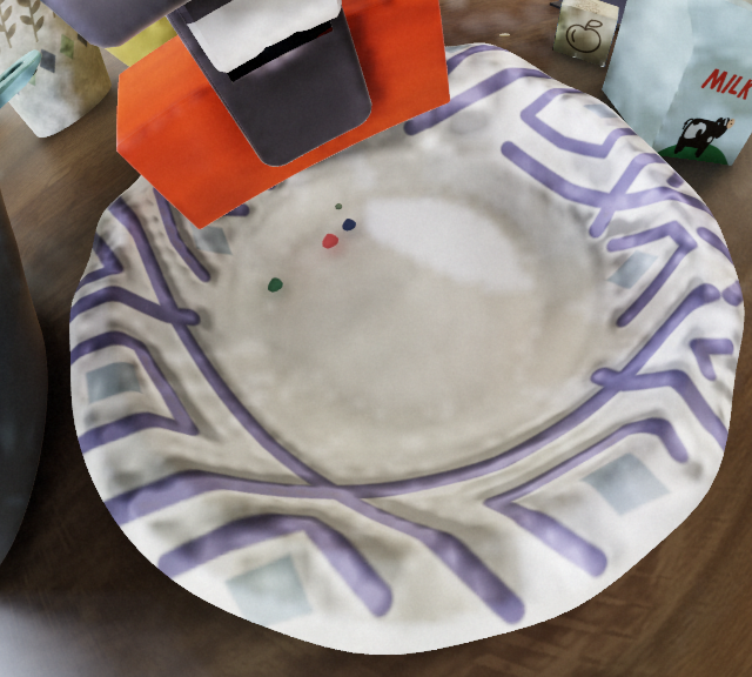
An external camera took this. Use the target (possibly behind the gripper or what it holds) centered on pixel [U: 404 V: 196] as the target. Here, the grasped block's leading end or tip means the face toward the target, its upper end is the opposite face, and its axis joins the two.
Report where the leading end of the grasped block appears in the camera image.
[302, 122]

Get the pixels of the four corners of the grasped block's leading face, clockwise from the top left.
[181, 151], [393, 43], [452, 103], [199, 232]

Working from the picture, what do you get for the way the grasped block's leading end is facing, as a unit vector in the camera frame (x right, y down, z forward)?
[0.17, 0.29, 0.94]

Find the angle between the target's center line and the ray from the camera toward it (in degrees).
46

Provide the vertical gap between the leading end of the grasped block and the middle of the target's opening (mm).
8.4

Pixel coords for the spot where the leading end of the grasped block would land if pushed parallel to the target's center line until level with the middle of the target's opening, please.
[309, 150]

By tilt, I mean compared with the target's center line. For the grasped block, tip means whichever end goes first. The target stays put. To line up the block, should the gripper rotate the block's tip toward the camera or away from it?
Rotate the tip 8° toward the camera.

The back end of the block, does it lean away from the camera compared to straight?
No

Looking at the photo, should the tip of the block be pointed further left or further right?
It should be pointed further left.

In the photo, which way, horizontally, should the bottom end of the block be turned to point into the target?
Left

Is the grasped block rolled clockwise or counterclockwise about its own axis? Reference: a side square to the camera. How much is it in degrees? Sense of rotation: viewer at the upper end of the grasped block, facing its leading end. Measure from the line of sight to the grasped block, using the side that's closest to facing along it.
1 deg counterclockwise

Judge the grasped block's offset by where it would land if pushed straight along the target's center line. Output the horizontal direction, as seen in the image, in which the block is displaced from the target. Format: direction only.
left

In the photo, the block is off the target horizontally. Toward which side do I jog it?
The right side

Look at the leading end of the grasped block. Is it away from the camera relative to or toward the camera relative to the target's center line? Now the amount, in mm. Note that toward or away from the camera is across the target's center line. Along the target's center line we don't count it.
20.6 mm away

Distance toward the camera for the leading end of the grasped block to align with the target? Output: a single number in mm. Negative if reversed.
20.6

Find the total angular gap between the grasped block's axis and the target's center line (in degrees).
12
